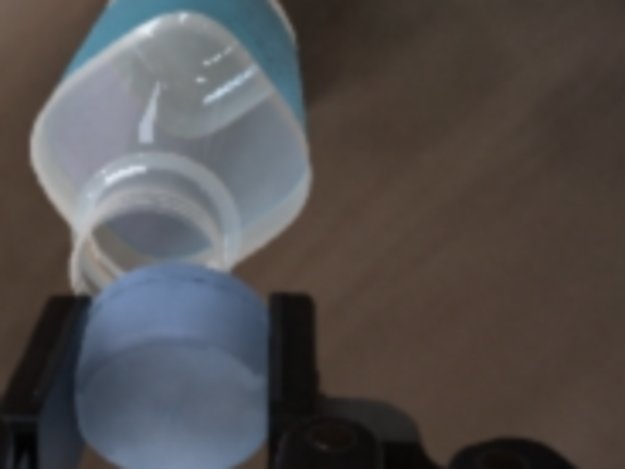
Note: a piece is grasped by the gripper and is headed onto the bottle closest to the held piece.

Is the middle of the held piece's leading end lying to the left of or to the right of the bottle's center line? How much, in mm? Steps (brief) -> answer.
Leading end at (180, 336), bottle at (146, 275)
Gap along the axis ≈ 14.3 mm
Pushed straight on, it lands at (187, 290)
Its miss has a component of 42.6 px right
Scale that way ≈ 5.73 px/mm
Offset = 42.6 / 5.73 = 7.4 mm
Answer: 7.4 mm right

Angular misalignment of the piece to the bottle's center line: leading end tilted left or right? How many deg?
2° left

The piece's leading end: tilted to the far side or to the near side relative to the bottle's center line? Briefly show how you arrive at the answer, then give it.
Leading end at (180, 336)
10 mm back along its center line: (175, 383)
If it were straight, that would be at (175, 373)
The difference has a component of 10.6 px to the far side
At about 5.74 px/mm, that's 10.6 / 5.74 = 1.8 mm
Its back end leans asin(1.8 / 10) = 10° that way, so its leading end points to the near side
Answer: Near side
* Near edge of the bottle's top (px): (158, 206)
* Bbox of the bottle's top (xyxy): [70, 205, 222, 343]
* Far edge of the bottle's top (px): (134, 342)
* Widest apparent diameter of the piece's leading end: 192 px
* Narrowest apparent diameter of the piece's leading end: 145 px
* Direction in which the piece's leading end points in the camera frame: [0.02, -0.44, 0.90]
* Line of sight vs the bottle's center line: 30°
